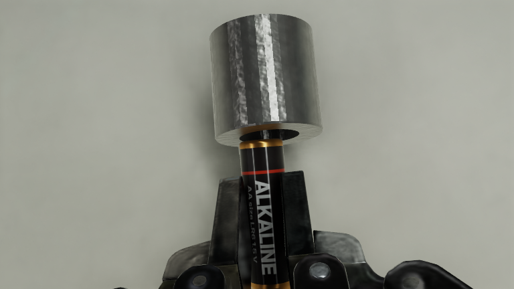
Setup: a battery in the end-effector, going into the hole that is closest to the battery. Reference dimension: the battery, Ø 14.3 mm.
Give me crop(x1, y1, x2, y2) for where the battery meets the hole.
crop(130, 29, 390, 289)
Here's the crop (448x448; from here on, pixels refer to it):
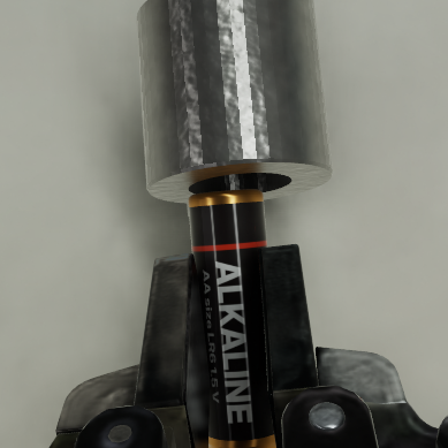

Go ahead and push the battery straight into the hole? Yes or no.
No. Tilt the battery's back end 10° toward the camera, pivoting on its leading end. Move the battery 3 mm right. Then guide it straight in.

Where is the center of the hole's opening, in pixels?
(239, 185)

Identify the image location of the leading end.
(225, 191)

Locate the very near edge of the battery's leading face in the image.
(224, 190)

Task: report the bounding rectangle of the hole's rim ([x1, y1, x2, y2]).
[188, 172, 291, 196]

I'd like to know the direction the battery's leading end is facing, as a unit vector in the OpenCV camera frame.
[-0.08, -1.00, 0.03]

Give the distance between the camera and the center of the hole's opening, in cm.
14.7 cm

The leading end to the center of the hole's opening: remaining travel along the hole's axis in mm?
1 mm

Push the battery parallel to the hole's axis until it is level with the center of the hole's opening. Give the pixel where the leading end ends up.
(224, 184)
